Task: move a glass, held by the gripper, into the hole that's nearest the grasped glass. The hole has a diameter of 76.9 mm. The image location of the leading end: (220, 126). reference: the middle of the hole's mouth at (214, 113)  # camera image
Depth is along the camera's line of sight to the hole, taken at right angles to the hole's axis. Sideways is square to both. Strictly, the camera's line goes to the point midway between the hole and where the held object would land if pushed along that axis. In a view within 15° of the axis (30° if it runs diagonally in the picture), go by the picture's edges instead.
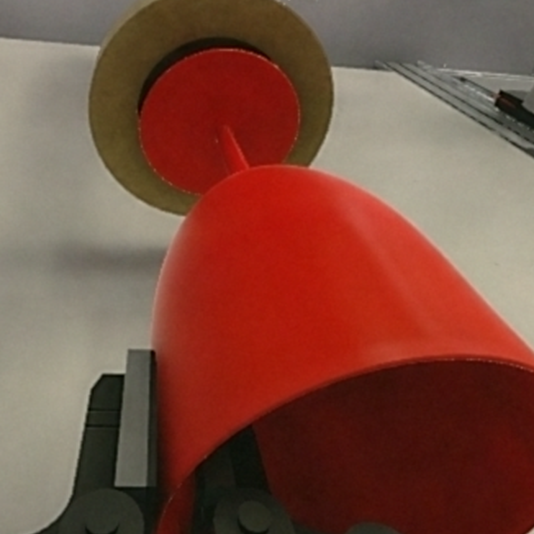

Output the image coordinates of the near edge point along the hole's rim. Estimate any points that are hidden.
(186, 43)

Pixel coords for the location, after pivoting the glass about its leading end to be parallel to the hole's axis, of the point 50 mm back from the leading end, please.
(240, 176)

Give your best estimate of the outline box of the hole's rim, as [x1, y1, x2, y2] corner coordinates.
[137, 36, 289, 180]

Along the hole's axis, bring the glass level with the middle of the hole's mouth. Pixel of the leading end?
(215, 113)

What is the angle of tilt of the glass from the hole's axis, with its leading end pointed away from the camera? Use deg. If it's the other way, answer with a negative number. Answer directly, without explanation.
-3

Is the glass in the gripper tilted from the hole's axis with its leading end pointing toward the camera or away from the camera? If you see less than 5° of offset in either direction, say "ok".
ok

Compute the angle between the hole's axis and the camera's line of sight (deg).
23°

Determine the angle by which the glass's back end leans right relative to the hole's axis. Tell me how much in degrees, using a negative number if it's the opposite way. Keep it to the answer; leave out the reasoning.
0

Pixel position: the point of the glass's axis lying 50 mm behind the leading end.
(243, 182)
